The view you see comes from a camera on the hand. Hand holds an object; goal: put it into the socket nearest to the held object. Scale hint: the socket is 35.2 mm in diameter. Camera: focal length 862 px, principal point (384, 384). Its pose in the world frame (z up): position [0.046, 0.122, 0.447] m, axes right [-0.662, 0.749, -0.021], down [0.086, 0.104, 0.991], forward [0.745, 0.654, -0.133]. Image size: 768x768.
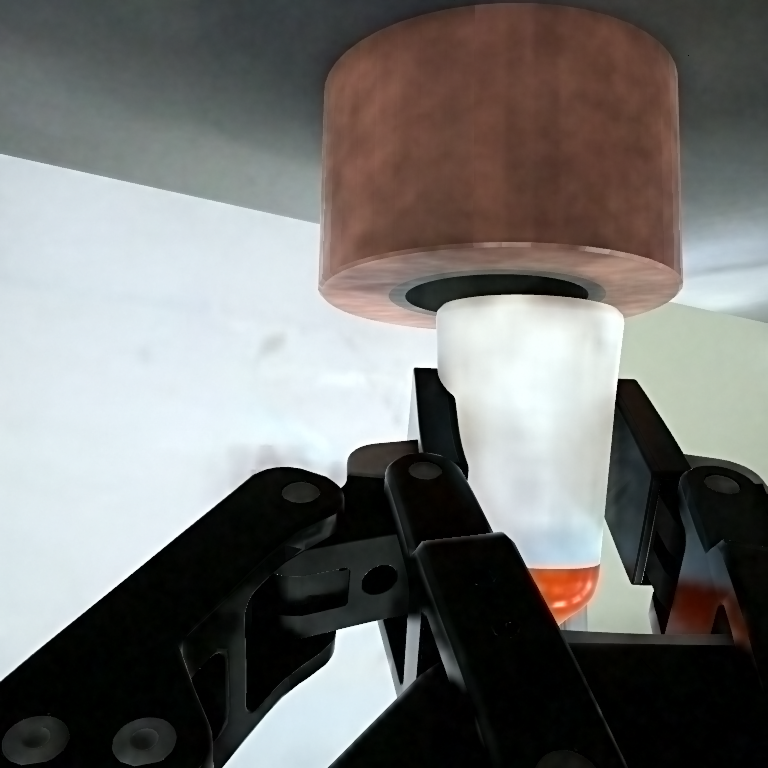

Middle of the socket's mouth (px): (495, 297)
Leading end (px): (528, 308)
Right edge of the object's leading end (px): (622, 310)
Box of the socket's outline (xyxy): [405, 274, 588, 316]
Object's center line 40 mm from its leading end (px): (520, 523)
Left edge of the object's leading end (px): (437, 305)
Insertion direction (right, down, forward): [0.02, -0.99, 0.13]
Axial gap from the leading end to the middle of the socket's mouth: 3.4 mm
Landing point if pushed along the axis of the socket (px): (528, 290)
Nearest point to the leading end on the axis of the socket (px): (495, 314)
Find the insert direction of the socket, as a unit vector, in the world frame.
[0.00, 0.00, -1.00]
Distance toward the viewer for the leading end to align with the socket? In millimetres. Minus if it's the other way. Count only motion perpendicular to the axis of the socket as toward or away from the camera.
-5.3
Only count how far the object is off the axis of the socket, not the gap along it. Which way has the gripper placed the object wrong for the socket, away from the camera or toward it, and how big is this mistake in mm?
Toward the camera, 5.3 mm.
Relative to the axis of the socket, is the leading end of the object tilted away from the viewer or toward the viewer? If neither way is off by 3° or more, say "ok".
Toward
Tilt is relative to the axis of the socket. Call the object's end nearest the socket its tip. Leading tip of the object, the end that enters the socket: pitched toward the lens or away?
Toward the lens
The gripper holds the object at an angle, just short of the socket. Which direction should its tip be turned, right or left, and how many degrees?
Left, 2.3 degrees
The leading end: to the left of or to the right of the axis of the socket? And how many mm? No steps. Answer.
Right, 6.3 mm
